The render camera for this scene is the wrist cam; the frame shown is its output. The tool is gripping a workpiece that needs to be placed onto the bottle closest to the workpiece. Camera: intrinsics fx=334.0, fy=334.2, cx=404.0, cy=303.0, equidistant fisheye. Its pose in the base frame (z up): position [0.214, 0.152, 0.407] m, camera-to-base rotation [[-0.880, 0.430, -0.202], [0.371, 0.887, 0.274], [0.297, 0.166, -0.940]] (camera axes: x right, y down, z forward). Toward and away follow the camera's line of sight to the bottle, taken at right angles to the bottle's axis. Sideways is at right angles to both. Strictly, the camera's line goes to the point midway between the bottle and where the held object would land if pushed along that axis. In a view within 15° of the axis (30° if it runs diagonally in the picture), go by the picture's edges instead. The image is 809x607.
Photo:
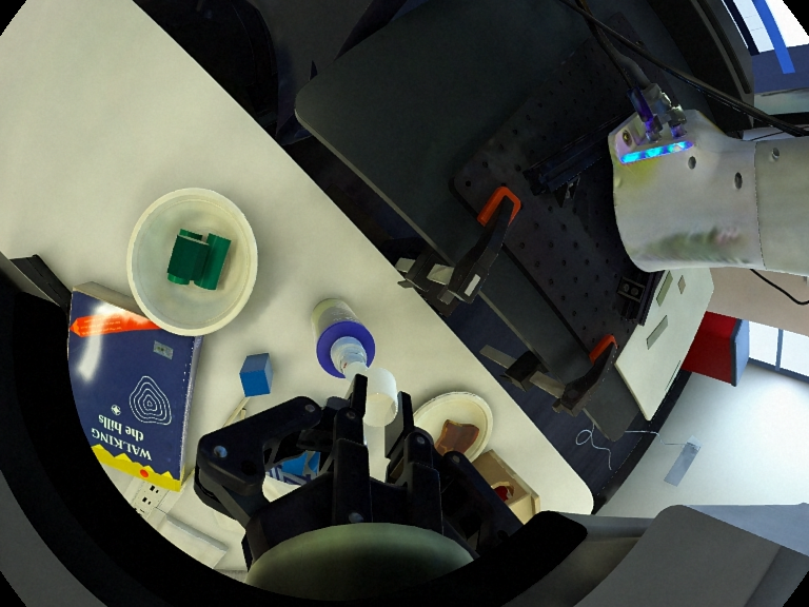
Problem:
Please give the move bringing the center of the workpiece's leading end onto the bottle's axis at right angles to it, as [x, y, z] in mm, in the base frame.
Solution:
[7.6, 0.7, 0.0]
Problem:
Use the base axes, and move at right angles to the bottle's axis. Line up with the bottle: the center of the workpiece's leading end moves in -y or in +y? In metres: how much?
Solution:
+y, 0.001 m
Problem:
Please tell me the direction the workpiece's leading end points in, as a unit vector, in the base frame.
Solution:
[-0.18, 0.05, -0.98]
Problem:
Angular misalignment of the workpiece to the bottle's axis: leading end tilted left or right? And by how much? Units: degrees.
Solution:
right, 10 degrees
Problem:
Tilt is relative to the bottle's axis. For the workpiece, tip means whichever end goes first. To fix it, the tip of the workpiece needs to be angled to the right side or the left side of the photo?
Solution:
It needs to be angled to the left side.
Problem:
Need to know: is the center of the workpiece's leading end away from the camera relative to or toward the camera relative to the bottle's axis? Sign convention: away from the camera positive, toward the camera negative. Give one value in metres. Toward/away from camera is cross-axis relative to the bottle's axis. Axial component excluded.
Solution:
-0.001
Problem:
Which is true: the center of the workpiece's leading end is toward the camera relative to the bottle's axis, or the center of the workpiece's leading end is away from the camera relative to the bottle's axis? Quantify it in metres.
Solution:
toward, 0.001 m
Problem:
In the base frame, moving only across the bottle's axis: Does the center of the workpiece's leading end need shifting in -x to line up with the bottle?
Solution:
no
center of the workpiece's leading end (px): (376, 385)
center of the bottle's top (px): (356, 373)
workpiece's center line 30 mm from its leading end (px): (378, 409)
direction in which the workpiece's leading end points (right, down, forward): [-0.11, -0.19, 0.97]
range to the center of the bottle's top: 23.7 cm
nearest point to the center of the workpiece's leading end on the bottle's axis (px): (365, 392)
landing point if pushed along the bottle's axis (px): (365, 367)
